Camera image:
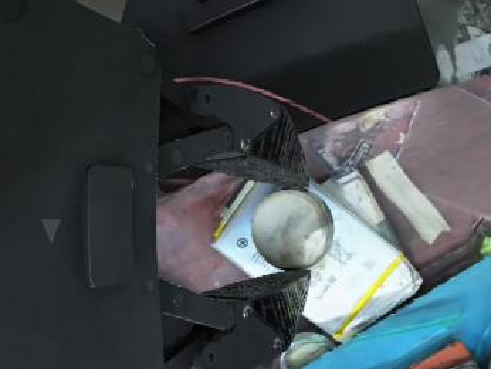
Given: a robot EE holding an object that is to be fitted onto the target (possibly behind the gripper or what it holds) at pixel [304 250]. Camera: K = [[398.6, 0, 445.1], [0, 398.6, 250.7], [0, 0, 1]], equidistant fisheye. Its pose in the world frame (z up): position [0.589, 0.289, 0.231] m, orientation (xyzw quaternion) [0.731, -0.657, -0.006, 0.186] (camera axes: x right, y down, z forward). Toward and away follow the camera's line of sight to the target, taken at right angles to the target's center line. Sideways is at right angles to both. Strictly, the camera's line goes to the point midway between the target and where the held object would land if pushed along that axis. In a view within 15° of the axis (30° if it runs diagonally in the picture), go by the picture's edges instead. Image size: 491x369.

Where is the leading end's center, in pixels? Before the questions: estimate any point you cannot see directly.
x=294, y=229
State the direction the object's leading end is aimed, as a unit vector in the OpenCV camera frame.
[-0.25, -0.05, 0.97]
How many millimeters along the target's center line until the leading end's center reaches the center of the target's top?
Can't tell exactly at this size: probably 3 to 26 mm. A closer look would settle it.
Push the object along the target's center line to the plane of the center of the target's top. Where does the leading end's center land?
x=298, y=223
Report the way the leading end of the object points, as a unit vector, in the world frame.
[-0.23, -0.01, -0.97]
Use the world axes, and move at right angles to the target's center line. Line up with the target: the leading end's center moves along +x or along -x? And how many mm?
15.3 mm -x
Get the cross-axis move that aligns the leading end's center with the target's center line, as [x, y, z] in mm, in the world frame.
[-15.3, -4.6, 0.0]
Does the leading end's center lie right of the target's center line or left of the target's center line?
left
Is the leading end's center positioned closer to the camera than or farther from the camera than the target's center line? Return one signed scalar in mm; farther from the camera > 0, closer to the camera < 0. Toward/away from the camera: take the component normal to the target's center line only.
-12.6
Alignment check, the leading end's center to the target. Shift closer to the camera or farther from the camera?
farther
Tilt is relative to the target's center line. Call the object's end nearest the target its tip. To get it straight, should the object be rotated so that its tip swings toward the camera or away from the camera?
Toward the camera
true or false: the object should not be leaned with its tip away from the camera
true
